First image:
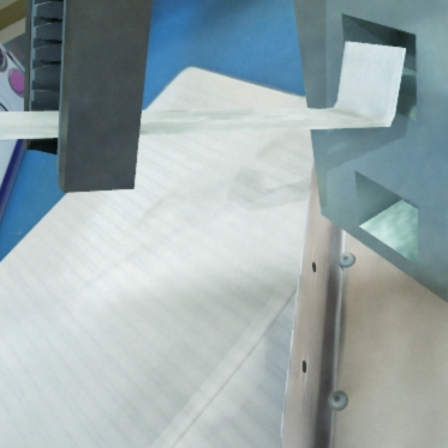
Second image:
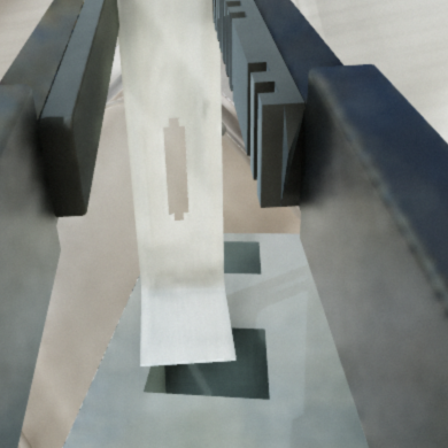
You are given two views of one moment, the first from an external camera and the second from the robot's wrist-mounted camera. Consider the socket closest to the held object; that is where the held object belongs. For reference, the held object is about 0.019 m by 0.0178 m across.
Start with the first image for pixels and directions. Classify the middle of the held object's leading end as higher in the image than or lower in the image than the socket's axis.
Lower
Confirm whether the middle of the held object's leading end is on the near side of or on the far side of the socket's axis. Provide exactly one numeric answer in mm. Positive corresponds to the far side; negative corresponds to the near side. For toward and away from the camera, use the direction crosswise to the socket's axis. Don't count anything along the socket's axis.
-4.1
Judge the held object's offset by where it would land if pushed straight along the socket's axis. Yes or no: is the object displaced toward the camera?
Yes
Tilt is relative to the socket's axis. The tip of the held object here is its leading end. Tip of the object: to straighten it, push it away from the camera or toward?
Toward
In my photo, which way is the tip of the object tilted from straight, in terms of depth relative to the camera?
Away from the camera
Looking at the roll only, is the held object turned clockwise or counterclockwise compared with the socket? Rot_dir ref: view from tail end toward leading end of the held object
Counterclockwise
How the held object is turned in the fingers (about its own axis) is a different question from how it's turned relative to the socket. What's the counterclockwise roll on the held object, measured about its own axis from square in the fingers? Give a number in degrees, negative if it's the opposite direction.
1
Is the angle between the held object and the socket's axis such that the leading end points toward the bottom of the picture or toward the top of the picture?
Down
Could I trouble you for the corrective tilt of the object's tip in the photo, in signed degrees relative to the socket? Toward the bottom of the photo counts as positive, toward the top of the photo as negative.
-21°
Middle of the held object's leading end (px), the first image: [369, 82]
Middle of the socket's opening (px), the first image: [378, 66]
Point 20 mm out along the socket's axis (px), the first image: [316, 98]
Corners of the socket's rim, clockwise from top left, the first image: [341, 13], [415, 34], [416, 121], [348, 91]
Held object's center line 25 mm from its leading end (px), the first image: [284, 81]
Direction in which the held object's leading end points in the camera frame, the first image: [0.89, -0.06, 0.46]
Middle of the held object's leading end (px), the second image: [185, 321]
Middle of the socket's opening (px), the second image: [209, 357]
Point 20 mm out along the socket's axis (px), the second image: [204, 261]
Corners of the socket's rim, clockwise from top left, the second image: [162, 325], [265, 329], [269, 399], [143, 392]
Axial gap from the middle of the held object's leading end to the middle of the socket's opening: 7.5 mm
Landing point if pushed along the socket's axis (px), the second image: [187, 357]
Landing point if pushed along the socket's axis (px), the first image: [392, 70]
